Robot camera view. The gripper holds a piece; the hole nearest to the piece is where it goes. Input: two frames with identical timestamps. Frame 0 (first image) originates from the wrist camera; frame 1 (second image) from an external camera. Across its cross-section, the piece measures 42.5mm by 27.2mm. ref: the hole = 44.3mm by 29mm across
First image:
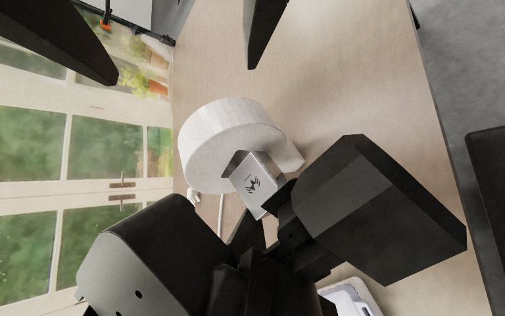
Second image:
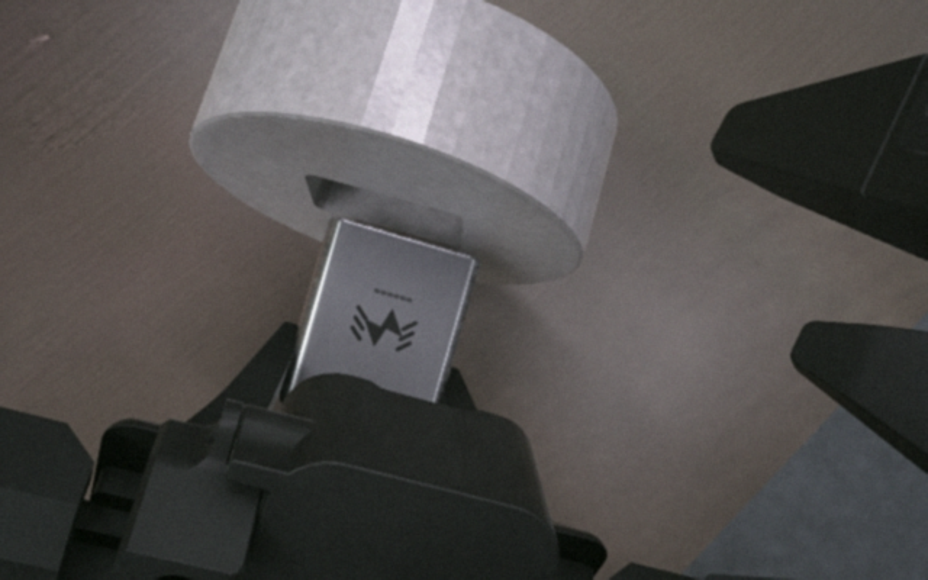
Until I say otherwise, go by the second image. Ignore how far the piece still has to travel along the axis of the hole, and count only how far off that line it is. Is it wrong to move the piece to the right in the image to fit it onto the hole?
Yes
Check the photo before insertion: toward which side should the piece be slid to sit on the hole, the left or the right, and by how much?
The left, 7 mm
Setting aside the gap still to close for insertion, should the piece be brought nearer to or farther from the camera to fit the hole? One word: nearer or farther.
nearer
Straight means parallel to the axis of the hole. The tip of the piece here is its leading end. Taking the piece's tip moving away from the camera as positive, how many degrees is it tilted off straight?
-14°
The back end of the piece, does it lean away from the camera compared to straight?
Yes
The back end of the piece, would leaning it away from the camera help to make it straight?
No
